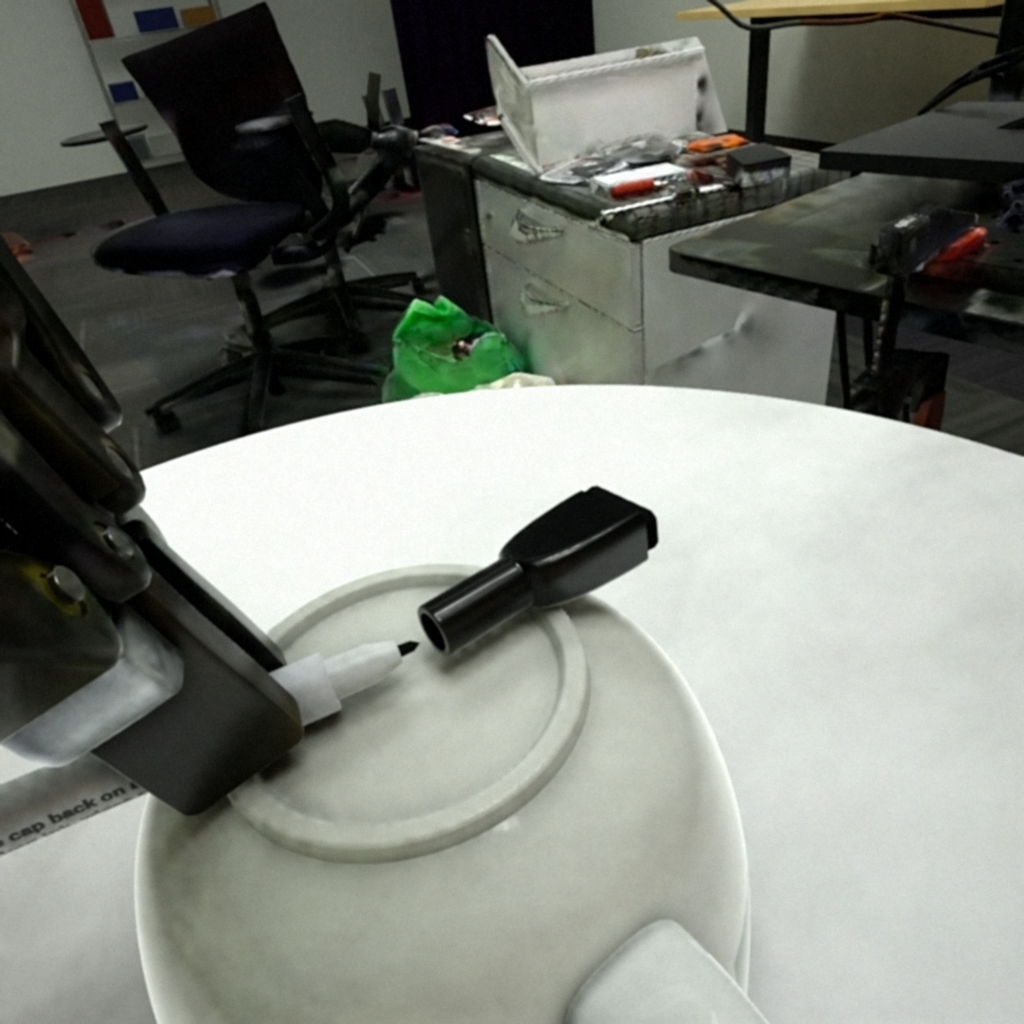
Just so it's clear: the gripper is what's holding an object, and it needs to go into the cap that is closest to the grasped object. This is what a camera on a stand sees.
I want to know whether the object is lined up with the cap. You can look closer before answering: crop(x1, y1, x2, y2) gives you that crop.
crop(260, 580, 460, 780)
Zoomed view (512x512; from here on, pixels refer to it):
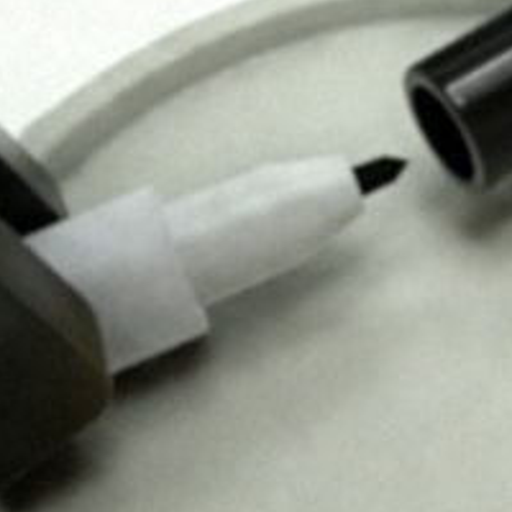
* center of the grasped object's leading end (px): [410, 159]
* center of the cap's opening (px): [443, 133]
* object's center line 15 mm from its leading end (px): [195, 251]
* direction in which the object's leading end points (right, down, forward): [0.90, -0.35, 0.25]
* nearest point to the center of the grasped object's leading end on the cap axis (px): [408, 154]
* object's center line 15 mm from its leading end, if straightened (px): [213, 280]
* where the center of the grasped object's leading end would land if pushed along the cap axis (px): [445, 138]

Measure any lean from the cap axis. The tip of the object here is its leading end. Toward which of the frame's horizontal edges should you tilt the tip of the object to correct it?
Toward the top edge

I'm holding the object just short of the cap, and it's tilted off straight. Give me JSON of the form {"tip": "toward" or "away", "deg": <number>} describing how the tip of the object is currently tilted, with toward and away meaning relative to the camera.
{"tip": "toward", "deg": 12}

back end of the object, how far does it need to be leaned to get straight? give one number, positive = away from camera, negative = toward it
-12°

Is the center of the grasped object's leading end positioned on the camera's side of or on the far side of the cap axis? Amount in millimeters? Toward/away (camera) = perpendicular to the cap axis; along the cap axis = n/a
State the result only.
0 mm
